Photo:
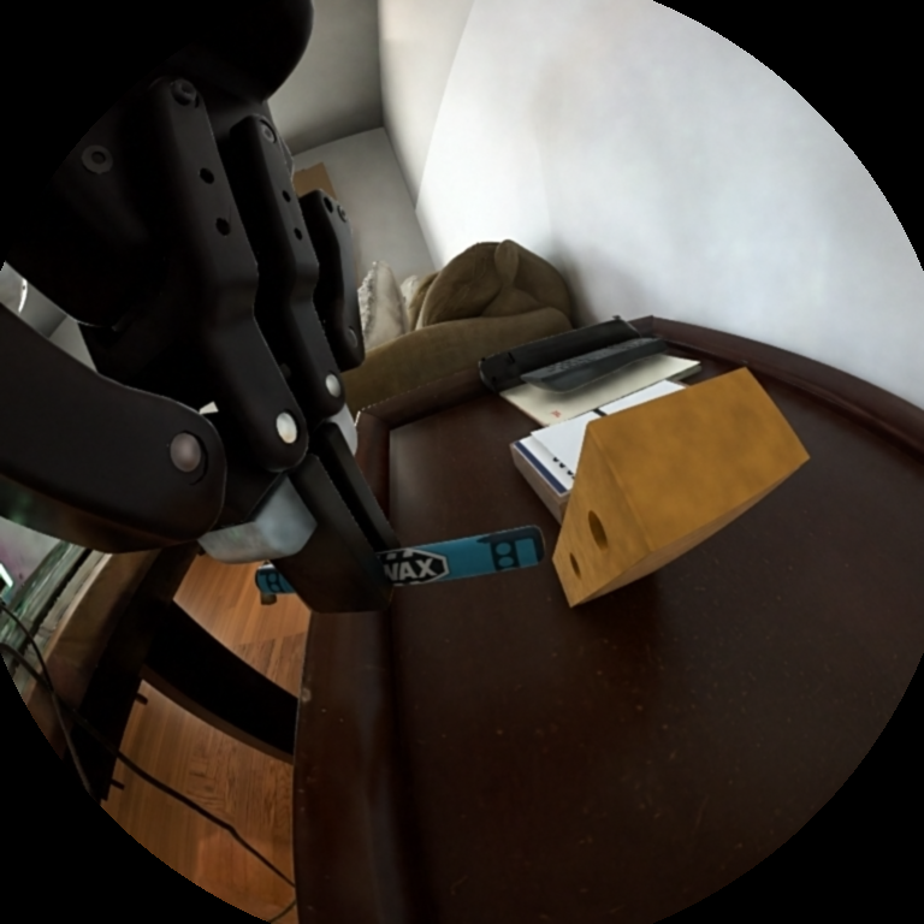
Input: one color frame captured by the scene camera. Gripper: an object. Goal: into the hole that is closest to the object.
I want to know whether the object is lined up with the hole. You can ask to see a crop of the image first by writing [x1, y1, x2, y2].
[380, 400, 670, 690]
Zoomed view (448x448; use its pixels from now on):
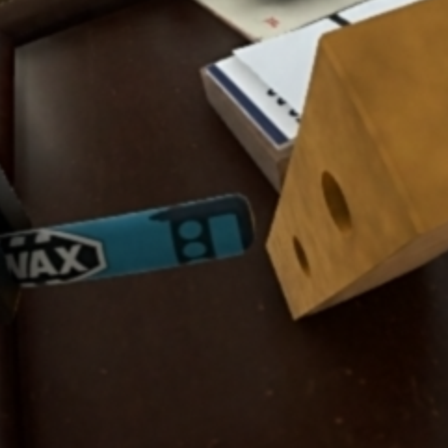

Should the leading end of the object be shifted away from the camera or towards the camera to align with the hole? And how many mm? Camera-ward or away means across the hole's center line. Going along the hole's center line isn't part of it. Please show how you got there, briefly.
Leading end at (254, 219), hole at (336, 203)
Gap along the axis ≈ 12.2 mm
Pushed straight in, it lands at (336, 187)
Its miss has a component of 5.8 px towards the camera
Scale that way ≈ 1.99 px/mm
Offset = 5.8 / 1.99 = 2.9 mm
=> Away, 2.9 mm

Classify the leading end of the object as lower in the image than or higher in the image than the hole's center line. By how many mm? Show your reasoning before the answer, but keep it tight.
Leading end at (254, 219), hole at (336, 203)
Gap along the axis ≈ 12.2 mm
Pushed straight in, it lands at (336, 187)
Its miss has a component of 15.2 px up in the image
Scale that way ≈ 7.06 px/mm
Offset = 15.2 / 7.06 = 2.2 mm
=> Higher, 2.2 mm

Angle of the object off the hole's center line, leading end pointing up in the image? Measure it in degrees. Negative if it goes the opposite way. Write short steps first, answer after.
Leading end at (254, 219)
30 mm back along its center line: (44, 255)
If it were straight, that would be at (43, 287)
The difference has a component of 31.6 px up in the image
At about 7.01 px/mm, that's 31.6 / 7.01 = 4.5 mm
Its rear end leans asin(4.5 / 30) = 9° that way, so its leading end points down in the image
=> -9

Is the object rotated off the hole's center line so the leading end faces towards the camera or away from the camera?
Towards

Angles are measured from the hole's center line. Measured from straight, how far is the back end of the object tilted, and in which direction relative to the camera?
6°, away from the camera
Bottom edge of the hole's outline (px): (348, 236)
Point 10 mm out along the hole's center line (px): (271, 229)
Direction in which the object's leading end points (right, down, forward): [0.96, -0.22, -0.17]
